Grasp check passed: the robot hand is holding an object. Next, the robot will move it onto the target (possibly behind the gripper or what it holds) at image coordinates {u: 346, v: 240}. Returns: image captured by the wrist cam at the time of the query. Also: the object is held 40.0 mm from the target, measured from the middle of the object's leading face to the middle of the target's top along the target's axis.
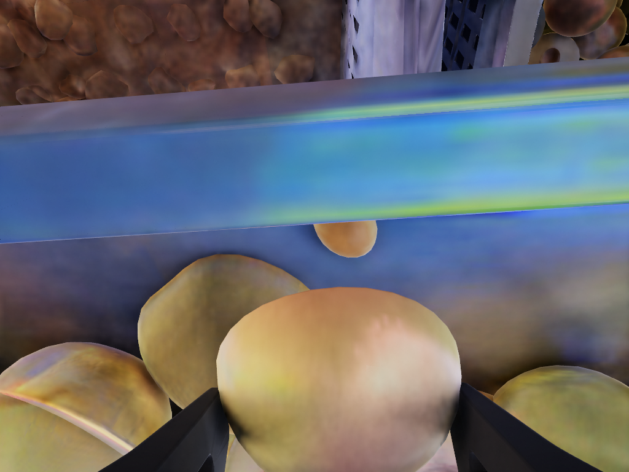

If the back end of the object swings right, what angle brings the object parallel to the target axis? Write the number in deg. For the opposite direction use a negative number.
0.4
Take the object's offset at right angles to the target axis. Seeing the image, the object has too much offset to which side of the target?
The left
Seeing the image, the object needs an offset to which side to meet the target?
The right
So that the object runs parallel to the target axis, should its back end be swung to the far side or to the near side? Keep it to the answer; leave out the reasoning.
near side
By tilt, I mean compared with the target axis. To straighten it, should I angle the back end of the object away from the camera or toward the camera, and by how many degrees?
Toward the camera, 4.0 degrees
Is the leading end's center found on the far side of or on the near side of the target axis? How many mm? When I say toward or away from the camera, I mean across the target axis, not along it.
far side, 8.1 mm
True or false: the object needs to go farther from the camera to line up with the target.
False
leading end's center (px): (338,370)
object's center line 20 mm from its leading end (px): (342,454)
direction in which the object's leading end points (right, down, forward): [0.00, -0.63, 0.77]
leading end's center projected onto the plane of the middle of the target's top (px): (333,263)
